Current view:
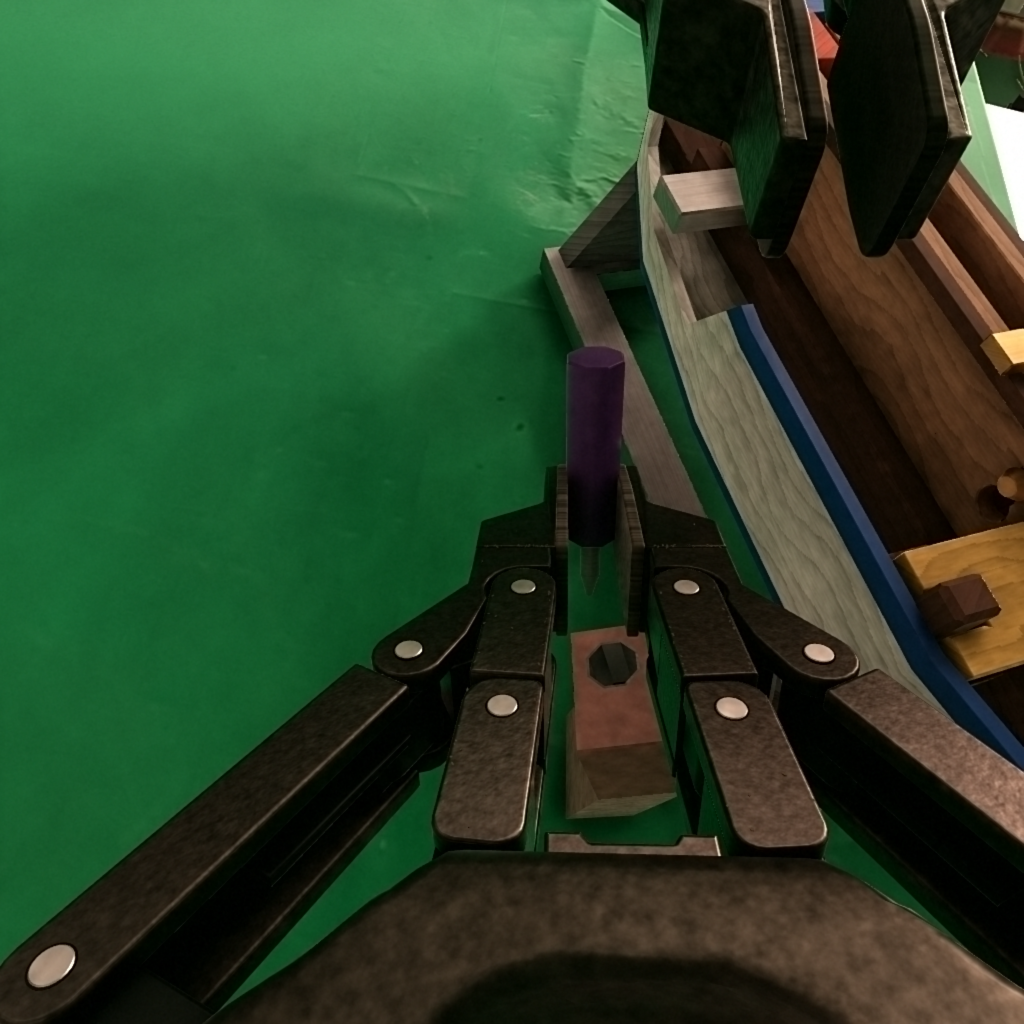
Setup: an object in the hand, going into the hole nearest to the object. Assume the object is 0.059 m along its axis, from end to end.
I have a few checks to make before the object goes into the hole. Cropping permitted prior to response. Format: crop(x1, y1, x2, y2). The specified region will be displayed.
crop(460, 440, 800, 780)
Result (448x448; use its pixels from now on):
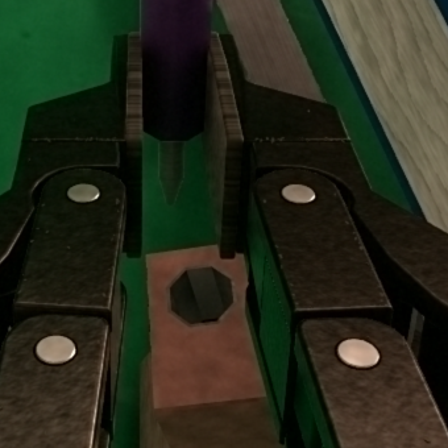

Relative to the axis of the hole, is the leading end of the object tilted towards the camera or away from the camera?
towards

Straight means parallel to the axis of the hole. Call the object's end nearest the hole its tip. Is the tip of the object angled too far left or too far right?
Too far left

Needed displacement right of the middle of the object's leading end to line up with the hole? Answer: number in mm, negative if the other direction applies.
0.1

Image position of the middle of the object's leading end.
[170, 202]

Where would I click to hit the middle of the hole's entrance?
[201, 294]

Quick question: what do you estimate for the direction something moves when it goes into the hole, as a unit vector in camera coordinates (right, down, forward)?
[0.26, 0.66, 0.71]

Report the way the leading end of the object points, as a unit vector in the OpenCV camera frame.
[0.03, 0.83, 0.55]

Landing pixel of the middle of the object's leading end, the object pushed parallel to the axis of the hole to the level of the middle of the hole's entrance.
[199, 293]

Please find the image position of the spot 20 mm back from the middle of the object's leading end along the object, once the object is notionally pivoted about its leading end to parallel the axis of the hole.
[147, 131]
